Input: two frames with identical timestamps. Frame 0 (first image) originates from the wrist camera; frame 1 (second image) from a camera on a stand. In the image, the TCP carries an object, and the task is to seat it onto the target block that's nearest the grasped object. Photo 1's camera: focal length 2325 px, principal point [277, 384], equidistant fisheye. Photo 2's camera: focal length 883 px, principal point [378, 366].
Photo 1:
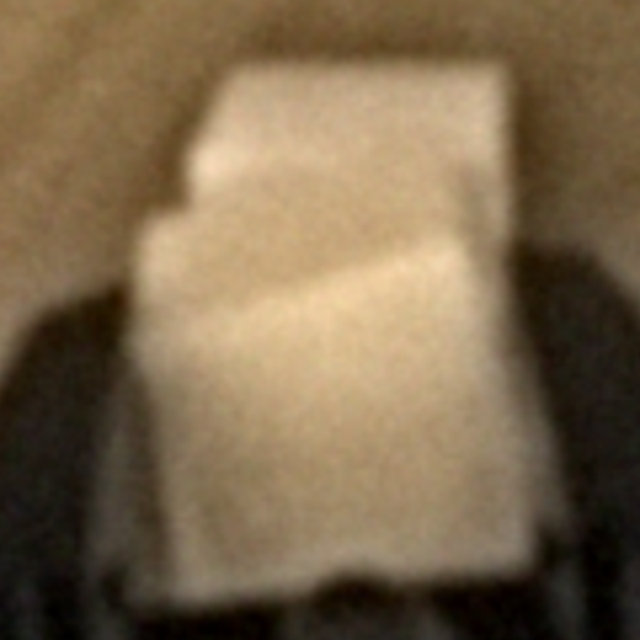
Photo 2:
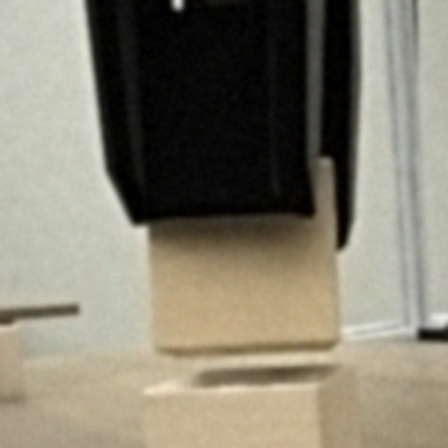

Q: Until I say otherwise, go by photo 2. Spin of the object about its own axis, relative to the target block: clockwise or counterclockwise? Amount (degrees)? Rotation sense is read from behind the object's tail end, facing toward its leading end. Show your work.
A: Across its leading end, its midline runs from [165, 356] to [337, 347]
Matched to the target block, that would run from [172, 356] to [334, 346]
So it's rolled about 16° counterclockwise
Answer: 16 degrees counterclockwise
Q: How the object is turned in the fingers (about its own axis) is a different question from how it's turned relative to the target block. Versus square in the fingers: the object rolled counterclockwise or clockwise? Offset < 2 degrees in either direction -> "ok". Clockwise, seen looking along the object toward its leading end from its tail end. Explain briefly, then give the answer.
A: Across its leading end, its midline runs from [165, 356] to [337, 347]
Square in the fingers, that would run from [170, 356] to [336, 346]
So it's rolled about 12° counterclockwise
Answer: Counterclockwise
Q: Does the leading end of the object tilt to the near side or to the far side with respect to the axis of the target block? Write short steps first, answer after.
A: If it were straight, the object would be seen about 85° from end-on
It's seen about 93° from end-on
Its tail end leans 93 - 85 = 8° to the far side, so its leading end points to the near side
Answer: Near side
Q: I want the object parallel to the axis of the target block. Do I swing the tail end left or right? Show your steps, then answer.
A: Leading end at [252, 351]
20 mm back along its center line: [246, 231]
If it were straight, that would be at [242, 229]
The difference has a component of 3.6 px right
At about 6.17 px/mm, that's 3.6 / 6.17 = 0.6 mm
Its tail end leans asin(0.6 / 20) = 2° that way, so its leading end points left
Answer: Left
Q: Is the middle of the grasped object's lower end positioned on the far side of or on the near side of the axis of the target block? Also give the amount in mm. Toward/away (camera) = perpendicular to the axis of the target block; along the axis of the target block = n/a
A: 0.1 mm to the near side
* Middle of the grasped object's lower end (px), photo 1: [338, 311]
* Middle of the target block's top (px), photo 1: [345, 297]
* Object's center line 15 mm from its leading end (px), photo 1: [343, 378]
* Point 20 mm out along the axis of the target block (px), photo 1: [322, 388]
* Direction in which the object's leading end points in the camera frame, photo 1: [0.00, -0.42, 0.91]
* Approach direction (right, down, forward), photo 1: [0.13, -0.43, 0.89]
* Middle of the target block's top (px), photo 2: [256, 375]
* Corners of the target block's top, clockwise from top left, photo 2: [139, 391], [206, 368], [356, 361], [318, 383]
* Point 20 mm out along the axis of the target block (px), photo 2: [246, 253]
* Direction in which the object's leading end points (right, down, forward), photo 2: [0.05, 1.00, -0.02]
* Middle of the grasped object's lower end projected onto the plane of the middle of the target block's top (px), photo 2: [254, 375]
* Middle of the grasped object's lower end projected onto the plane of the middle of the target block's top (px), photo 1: [343, 294]
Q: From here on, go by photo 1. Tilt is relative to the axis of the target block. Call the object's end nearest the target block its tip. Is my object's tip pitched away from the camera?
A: Yes.
